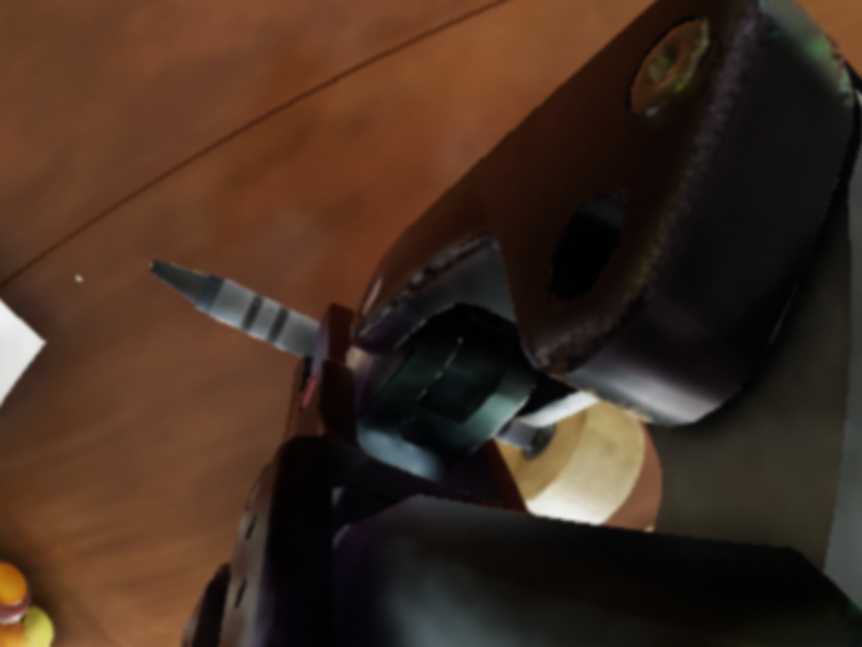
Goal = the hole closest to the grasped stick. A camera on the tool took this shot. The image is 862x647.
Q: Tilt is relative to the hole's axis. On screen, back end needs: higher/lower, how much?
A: Higher, 6°
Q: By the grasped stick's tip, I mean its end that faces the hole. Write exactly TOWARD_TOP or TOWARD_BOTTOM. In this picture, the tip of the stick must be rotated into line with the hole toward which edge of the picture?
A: TOWARD_BOTTOM
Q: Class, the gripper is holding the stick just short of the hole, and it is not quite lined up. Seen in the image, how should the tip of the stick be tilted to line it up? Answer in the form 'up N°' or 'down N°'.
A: down 6°
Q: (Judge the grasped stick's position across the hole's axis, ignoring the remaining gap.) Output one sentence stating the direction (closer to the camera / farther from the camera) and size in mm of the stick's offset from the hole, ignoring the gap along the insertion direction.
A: The stick is 2.9 mm closer to the camera.
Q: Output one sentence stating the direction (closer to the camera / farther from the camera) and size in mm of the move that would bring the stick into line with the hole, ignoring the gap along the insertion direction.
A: Move it 2.9 mm farther from the camera.
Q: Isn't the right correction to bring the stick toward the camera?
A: No
